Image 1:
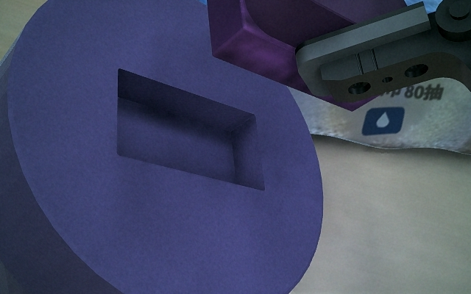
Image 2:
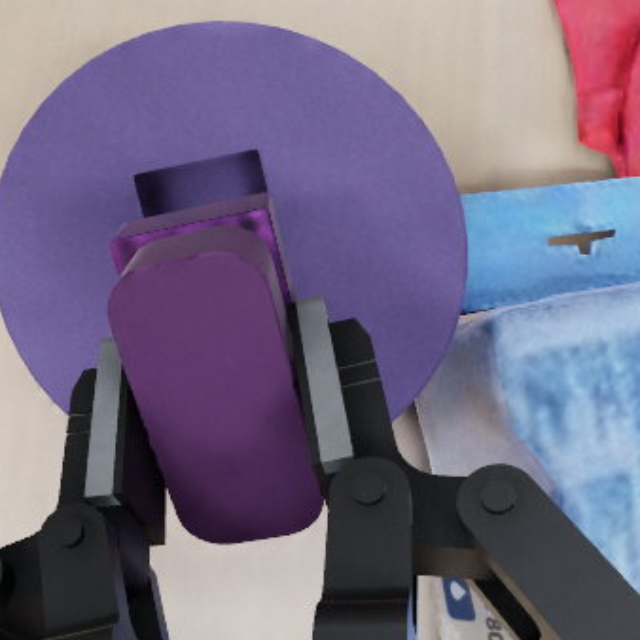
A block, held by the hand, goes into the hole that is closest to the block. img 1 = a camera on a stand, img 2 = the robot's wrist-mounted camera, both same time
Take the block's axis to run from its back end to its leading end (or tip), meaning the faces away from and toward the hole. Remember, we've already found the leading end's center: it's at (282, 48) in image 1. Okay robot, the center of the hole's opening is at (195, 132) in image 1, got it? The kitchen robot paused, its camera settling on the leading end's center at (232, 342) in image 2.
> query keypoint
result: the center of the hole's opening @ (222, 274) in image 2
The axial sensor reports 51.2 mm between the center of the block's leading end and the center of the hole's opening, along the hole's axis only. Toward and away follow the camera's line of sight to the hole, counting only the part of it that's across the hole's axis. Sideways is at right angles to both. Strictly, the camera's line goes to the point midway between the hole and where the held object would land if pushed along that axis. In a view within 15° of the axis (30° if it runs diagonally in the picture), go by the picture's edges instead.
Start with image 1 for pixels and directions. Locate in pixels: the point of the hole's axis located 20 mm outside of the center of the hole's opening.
(227, 108)

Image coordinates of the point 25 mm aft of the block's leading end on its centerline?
(338, 4)

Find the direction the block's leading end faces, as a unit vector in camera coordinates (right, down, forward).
[-0.63, 0.41, 0.66]

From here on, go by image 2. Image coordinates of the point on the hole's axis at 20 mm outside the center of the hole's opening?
(215, 299)

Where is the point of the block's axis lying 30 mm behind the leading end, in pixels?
(221, 410)

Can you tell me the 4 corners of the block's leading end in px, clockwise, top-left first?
(123, 222), (270, 189), (331, 446), (200, 470)

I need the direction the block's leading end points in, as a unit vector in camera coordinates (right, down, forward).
[0.03, -0.21, 0.98]

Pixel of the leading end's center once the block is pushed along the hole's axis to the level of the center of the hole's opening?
(245, 268)

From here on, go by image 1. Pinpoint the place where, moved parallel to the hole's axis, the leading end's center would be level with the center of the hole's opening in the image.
(193, 116)

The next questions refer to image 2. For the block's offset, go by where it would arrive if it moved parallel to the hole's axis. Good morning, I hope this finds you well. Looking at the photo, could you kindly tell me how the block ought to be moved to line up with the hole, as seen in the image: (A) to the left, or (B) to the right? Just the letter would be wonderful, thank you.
A

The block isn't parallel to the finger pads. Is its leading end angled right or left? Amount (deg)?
0 deg

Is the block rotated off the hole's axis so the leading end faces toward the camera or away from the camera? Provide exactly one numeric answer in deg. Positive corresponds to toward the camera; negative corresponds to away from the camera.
0

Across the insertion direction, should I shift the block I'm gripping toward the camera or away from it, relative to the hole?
I should shift it away from the camera.
